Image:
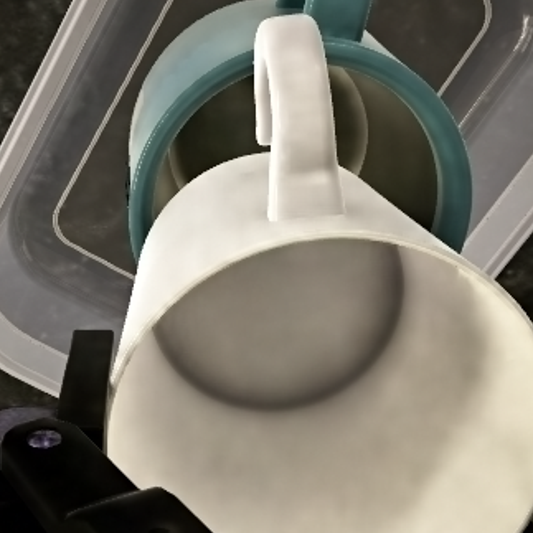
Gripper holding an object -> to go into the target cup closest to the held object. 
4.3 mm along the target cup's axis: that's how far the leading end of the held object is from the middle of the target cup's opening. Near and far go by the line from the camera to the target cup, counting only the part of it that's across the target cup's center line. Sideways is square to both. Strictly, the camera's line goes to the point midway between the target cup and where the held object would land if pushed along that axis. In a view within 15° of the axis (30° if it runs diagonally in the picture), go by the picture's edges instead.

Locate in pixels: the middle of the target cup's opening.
[299, 219]
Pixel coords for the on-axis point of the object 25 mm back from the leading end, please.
[283, 323]
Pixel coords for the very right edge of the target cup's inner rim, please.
[455, 162]
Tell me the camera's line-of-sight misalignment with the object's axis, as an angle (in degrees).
20
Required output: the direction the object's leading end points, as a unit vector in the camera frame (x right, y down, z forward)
[0.03, -0.38, 0.92]
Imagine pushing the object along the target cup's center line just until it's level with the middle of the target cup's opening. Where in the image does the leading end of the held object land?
[269, 279]
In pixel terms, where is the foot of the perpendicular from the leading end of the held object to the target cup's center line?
[301, 224]
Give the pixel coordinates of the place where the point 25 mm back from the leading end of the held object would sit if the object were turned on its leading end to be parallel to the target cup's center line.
[283, 330]
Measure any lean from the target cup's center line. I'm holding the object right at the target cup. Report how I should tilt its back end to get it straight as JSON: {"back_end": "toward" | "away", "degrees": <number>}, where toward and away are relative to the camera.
{"back_end": "away", "degrees": 4}
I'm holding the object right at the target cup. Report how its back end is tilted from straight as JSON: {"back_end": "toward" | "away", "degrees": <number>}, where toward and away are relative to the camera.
{"back_end": "toward", "degrees": 4}
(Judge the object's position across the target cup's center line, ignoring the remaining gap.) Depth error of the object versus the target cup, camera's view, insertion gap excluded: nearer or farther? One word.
farther
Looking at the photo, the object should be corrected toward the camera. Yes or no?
Yes
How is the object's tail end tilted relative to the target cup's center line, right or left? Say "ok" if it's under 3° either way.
ok
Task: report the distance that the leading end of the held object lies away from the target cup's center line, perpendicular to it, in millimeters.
16.9
